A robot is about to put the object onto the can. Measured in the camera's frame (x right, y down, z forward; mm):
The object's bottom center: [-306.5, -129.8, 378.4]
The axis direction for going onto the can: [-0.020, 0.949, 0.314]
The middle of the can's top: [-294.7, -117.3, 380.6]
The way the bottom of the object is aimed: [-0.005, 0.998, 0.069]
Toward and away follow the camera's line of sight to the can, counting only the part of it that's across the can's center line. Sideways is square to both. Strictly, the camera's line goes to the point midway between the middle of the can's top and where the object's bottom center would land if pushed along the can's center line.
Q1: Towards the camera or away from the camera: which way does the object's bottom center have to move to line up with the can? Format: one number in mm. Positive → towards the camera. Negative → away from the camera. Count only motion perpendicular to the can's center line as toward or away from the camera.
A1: 8.7

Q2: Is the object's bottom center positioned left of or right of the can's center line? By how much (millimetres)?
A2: Left, 8.5 mm

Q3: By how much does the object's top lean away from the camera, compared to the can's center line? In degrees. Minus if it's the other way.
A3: 12.0

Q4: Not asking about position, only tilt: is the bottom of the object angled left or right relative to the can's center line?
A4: Left
